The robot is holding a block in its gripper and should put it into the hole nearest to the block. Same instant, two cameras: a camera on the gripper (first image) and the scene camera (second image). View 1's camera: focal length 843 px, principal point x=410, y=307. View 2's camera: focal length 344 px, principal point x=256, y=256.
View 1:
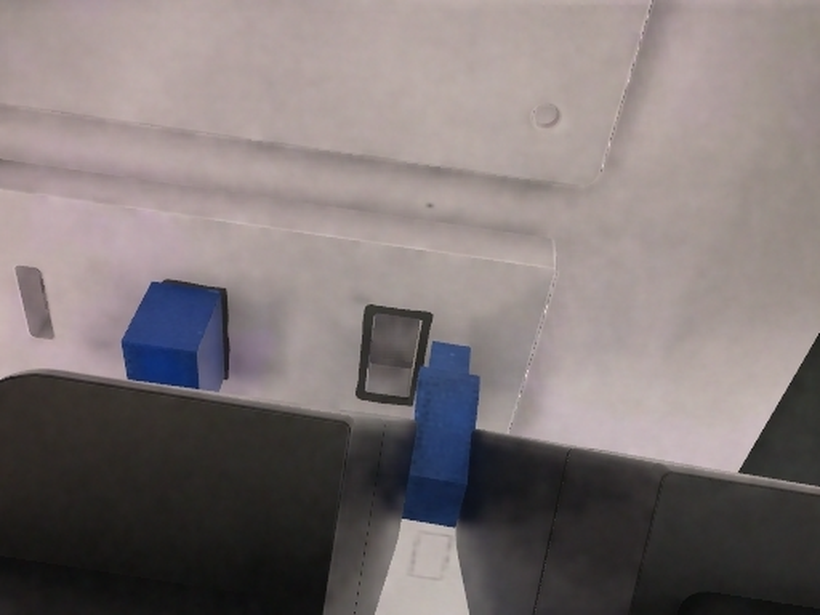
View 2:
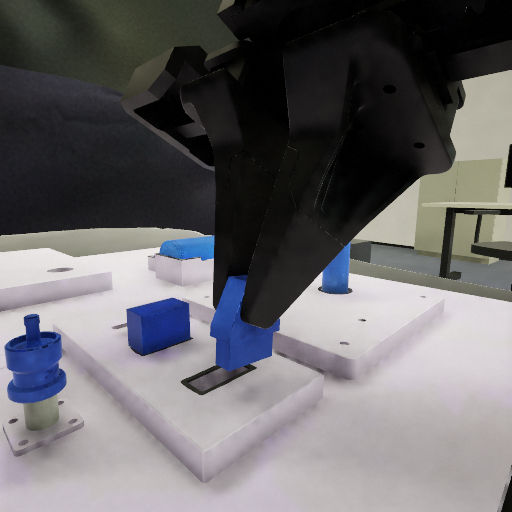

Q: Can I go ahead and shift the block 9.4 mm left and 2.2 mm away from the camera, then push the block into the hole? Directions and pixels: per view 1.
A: No. Swing the block's rear end 5° away from the camera, pivoting on its leading end. Then make that move, and slide it straight in.
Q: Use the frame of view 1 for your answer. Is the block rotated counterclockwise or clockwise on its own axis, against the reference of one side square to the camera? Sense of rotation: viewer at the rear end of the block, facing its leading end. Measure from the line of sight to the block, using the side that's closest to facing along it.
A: clockwise
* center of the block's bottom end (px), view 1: x=442, y=385
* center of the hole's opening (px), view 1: x=392, y=358
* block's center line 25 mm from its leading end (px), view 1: x=433, y=495
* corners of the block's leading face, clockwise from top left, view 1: x=432, y=340, x=471, y=346, x=452, y=427, x=416, y=421
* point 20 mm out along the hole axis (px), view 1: x=380, y=443
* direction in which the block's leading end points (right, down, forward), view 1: [0.08, -0.58, 0.81]
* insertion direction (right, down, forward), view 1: [0.08, -0.64, 0.76]
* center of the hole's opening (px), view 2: x=219, y=374
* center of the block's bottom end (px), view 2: x=244, y=359
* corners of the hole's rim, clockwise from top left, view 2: x=185, y=381, x=234, y=359, x=250, y=368, x=202, y=392
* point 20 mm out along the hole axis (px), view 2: x=218, y=317
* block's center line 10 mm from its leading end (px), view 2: x=246, y=329
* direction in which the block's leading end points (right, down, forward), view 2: [-0.05, 0.99, 0.11]
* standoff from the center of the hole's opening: 7.6 mm
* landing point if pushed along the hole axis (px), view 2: x=244, y=382
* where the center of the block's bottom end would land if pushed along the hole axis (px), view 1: x=444, y=355
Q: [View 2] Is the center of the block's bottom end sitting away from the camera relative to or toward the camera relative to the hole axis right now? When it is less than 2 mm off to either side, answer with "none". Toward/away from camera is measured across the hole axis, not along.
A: toward
